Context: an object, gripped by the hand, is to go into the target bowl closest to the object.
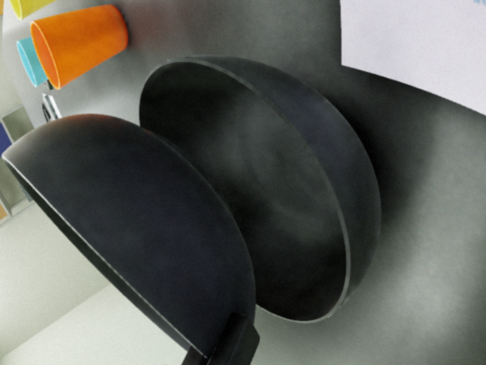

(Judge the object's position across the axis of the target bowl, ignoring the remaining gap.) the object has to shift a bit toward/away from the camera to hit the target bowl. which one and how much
toward, 16.2 mm
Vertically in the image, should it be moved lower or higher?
Lower
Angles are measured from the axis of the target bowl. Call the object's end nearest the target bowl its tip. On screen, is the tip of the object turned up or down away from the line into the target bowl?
up
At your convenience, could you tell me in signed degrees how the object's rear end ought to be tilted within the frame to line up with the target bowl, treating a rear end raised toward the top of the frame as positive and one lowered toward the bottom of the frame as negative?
+12.2°
